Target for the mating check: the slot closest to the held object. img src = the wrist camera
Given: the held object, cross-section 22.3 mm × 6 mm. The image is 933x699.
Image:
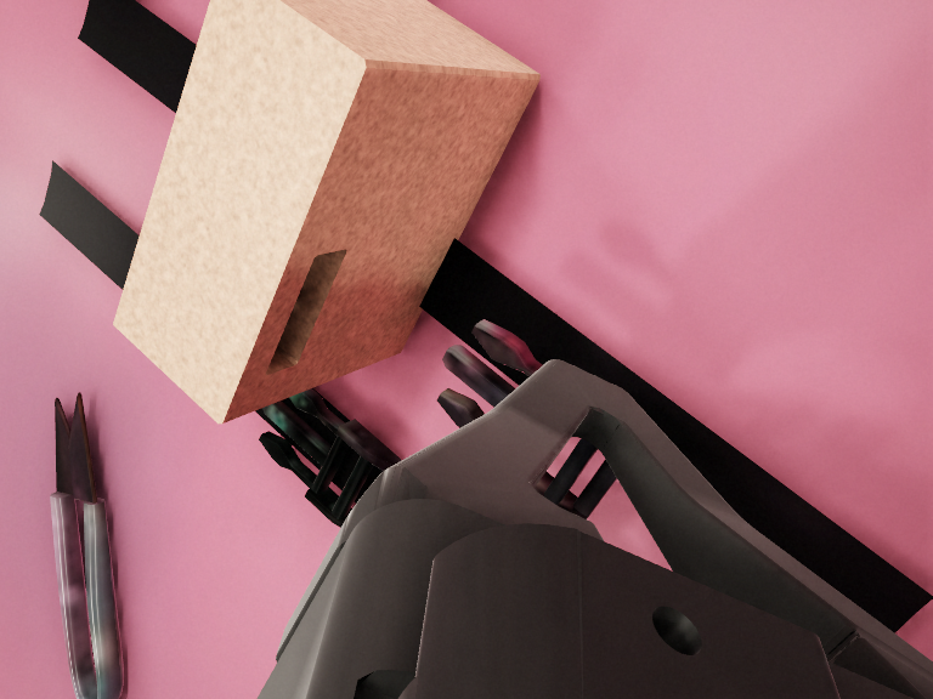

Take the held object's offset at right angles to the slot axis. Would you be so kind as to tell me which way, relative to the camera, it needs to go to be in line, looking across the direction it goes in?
Toward the camera

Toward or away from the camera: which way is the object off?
Away from the camera

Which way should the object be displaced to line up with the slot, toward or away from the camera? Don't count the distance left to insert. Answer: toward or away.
toward

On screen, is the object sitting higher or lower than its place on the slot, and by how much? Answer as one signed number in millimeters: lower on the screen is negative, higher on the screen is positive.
+10.3 mm
